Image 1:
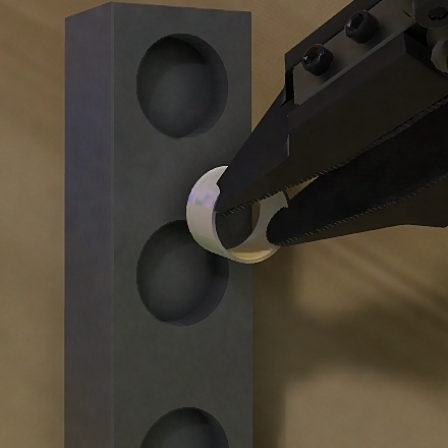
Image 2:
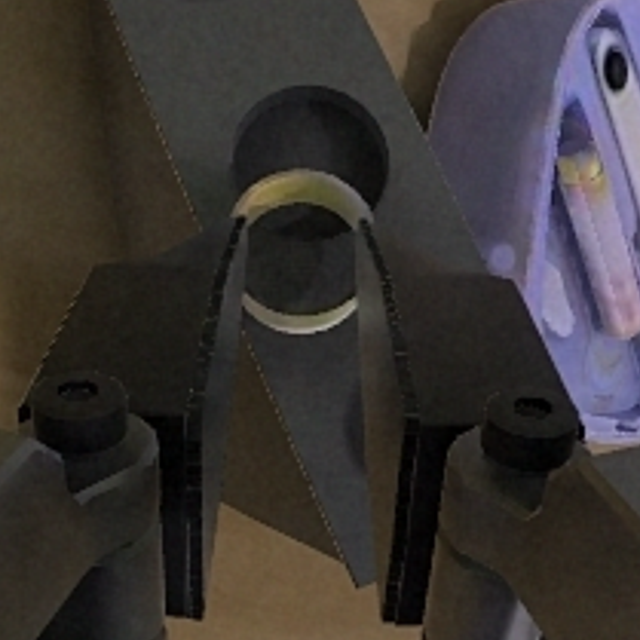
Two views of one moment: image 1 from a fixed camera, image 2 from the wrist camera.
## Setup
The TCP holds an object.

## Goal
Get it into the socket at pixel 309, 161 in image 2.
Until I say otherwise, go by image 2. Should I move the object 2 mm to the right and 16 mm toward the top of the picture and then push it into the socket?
No. Tilt the object's back end 5.8° toward the bottom of the picture, pivoting on its leading end. Then make that move, and slide it straight in.
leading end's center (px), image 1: (225, 209)
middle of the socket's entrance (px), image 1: (183, 272)
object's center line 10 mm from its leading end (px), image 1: (250, 216)
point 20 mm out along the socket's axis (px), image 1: (233, 284)
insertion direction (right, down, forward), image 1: [-0.38, 0.02, 0.92]
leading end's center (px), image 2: (300, 263)
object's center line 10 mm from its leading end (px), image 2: (301, 243)
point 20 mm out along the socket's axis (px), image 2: (314, 119)
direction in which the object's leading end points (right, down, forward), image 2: [0.01, 0.39, 0.92]
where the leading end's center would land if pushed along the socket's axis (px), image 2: (299, 269)
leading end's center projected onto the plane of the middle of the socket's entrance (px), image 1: (213, 208)

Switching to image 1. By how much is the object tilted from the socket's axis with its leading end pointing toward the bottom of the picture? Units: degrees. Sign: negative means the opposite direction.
-5.7
